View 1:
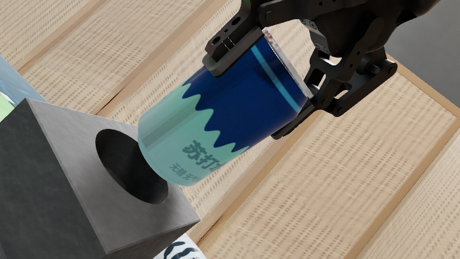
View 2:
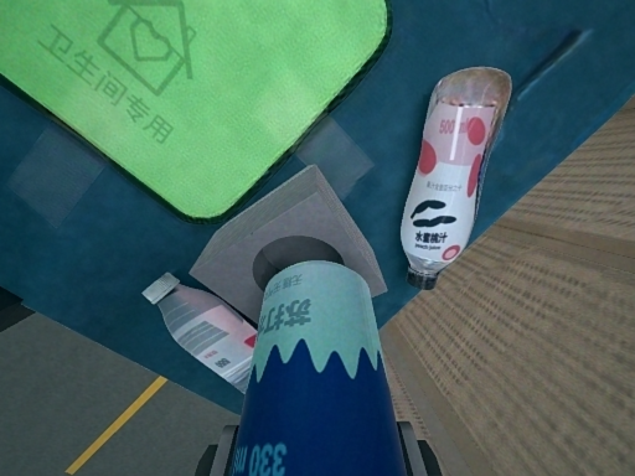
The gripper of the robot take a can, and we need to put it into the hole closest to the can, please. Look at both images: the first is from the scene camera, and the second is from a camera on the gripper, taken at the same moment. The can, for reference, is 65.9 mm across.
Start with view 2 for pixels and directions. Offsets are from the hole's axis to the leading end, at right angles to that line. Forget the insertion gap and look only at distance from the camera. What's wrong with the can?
Too close to the camera.

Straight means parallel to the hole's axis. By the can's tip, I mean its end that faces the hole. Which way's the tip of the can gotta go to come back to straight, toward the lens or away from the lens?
Away

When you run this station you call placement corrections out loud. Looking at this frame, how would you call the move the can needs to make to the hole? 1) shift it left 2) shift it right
1
